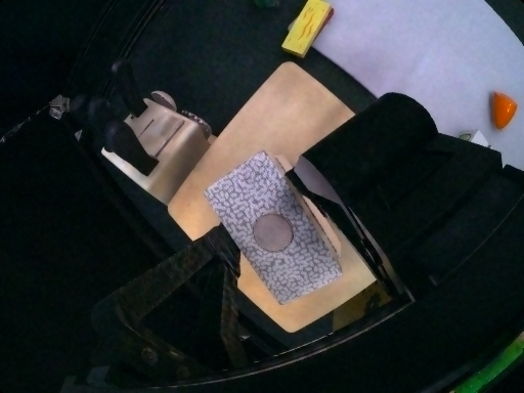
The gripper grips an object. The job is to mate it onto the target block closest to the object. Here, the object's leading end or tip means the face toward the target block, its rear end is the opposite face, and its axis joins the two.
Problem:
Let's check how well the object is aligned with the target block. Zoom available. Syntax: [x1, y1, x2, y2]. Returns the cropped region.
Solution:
[130, 90, 390, 350]
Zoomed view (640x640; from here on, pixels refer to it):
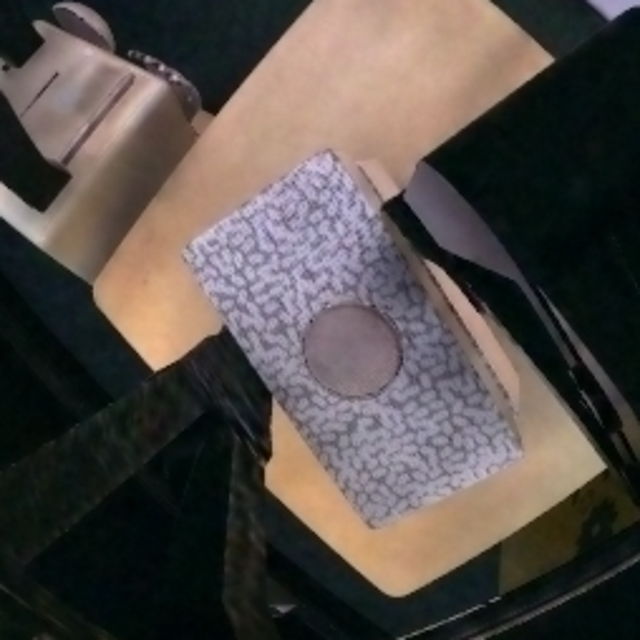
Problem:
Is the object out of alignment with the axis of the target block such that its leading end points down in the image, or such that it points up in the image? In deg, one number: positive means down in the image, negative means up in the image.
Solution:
2
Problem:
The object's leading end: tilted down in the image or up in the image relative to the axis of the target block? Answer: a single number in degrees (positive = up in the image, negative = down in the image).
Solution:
-2
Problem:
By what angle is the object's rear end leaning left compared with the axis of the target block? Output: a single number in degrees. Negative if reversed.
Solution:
-6
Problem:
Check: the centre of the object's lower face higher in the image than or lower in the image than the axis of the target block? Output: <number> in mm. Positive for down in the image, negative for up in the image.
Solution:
-2.6
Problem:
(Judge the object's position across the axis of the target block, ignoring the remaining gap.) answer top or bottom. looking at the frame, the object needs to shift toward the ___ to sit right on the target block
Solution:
bottom
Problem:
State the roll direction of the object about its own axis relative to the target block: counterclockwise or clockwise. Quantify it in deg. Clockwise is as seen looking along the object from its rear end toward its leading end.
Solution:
clockwise, 1°
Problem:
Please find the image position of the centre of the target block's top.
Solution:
(377, 332)
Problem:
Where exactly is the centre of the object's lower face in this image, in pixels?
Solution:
(366, 328)
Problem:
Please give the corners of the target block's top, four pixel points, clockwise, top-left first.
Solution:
(232, 246), (356, 155), (525, 418), (393, 482)
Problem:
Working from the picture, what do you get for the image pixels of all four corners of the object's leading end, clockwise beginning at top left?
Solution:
(216, 239), (347, 148), (514, 414), (380, 483)
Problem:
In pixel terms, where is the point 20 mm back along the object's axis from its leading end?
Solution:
(353, 357)
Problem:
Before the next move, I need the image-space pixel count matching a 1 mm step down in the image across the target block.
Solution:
4.1
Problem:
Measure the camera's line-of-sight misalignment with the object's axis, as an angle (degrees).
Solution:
17°
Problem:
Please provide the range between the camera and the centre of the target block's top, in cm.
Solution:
12.8 cm
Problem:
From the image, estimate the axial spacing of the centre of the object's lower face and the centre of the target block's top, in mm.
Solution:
5.4 mm
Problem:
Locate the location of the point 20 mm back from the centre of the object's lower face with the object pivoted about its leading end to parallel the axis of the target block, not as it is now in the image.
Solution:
(342, 360)
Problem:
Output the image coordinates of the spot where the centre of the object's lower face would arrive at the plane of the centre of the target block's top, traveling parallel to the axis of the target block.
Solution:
(371, 321)
